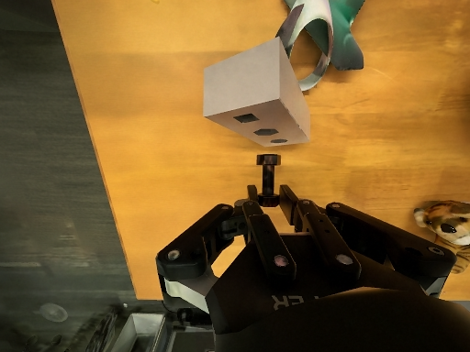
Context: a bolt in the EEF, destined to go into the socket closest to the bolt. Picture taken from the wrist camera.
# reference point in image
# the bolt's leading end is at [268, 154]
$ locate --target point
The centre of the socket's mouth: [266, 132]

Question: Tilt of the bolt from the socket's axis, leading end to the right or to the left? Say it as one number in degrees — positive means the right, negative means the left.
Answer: 1
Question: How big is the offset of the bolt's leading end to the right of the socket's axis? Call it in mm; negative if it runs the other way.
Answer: 2.5
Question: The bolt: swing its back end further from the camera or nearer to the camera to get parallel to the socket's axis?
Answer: Nearer
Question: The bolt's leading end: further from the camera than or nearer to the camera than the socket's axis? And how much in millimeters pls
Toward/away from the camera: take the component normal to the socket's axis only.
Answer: Hard to tell from this view: probably between 2.0 mm nearer and 11.0 mm further. A closer look or another angle would help.
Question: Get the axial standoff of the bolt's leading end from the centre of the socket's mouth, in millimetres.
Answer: 18.7 mm
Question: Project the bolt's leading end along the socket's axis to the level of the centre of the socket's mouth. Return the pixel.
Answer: [268, 134]
